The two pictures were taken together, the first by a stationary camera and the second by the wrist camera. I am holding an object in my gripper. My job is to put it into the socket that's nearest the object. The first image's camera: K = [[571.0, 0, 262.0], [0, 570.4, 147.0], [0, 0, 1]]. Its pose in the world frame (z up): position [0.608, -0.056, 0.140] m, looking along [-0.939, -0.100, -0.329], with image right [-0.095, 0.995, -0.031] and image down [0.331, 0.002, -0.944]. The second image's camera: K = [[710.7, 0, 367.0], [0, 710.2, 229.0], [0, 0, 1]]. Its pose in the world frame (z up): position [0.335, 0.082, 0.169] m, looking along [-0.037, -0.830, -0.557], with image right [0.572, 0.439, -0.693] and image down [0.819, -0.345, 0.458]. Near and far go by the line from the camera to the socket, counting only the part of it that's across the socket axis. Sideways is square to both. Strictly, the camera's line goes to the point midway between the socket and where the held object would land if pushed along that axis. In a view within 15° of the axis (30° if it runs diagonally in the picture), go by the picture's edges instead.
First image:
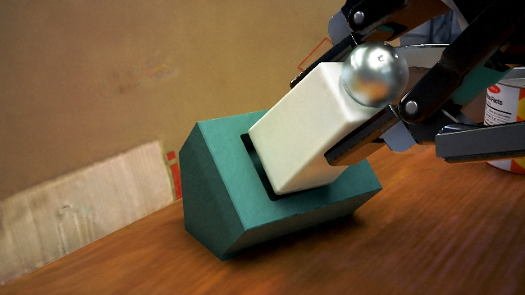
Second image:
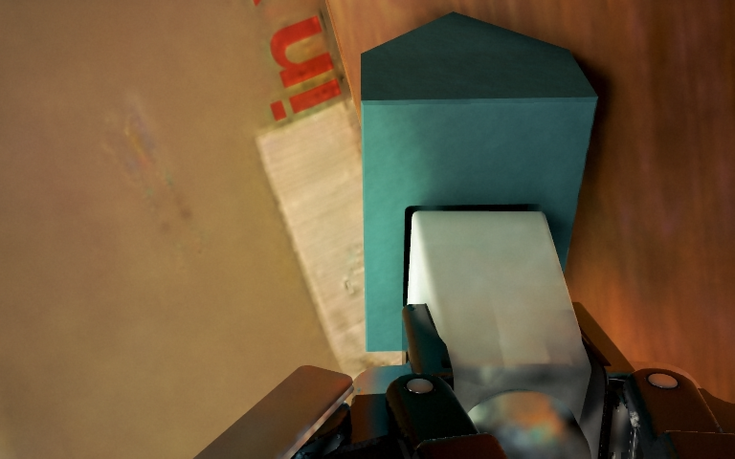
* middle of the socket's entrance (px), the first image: x=285, y=160
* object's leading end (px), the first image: x=289, y=158
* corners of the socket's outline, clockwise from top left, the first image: x=239, y=134, x=299, y=123, x=331, y=184, x=271, y=202
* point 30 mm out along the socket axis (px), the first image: x=315, y=127
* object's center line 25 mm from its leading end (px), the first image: x=317, y=130
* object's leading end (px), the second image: x=472, y=264
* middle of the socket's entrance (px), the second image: x=469, y=259
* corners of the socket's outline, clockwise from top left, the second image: x=405, y=205, x=543, y=203, x=526, y=307, x=402, y=309
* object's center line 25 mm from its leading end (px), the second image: x=487, y=321
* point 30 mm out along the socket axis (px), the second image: x=484, y=335
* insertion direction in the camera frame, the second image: [-0.01, -0.58, 0.81]
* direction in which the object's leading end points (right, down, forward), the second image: [-0.02, -0.52, 0.86]
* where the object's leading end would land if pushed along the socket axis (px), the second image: x=471, y=258
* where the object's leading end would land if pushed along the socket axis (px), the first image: x=286, y=161
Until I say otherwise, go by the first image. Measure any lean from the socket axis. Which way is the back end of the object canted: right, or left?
It's canted right.
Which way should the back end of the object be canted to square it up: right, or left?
It should be canted left.
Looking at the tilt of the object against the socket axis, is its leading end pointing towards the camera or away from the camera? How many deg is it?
4° towards
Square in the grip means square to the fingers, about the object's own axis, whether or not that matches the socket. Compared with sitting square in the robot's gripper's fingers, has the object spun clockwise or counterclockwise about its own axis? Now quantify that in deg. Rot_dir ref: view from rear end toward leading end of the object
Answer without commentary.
1° clockwise
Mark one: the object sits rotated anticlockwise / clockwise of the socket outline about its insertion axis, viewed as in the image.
clockwise
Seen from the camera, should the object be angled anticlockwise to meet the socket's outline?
Yes
